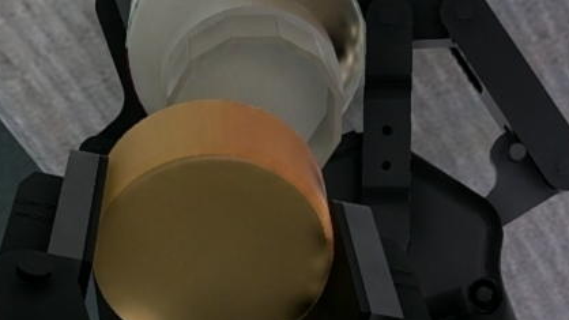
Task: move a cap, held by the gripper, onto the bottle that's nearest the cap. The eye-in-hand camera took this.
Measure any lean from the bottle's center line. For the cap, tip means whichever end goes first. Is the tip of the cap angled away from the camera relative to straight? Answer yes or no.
no
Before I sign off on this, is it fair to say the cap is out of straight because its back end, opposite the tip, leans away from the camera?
Yes
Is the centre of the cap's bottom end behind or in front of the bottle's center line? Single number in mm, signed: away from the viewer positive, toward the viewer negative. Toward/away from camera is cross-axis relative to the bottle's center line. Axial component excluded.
5
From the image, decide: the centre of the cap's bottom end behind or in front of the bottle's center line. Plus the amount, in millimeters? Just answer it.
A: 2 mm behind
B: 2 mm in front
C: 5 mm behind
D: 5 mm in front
C
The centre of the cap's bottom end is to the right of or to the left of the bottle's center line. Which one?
left
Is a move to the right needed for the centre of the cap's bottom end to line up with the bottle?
yes
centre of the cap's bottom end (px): (210, 202)
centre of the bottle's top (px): (254, 121)
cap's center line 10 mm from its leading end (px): (211, 232)
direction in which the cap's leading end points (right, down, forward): [0.00, -0.53, 0.85]
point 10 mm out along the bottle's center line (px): (257, 141)
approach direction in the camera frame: [0.01, -0.47, 0.89]
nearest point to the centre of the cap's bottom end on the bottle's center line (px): (261, 174)
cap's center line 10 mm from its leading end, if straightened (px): (211, 228)
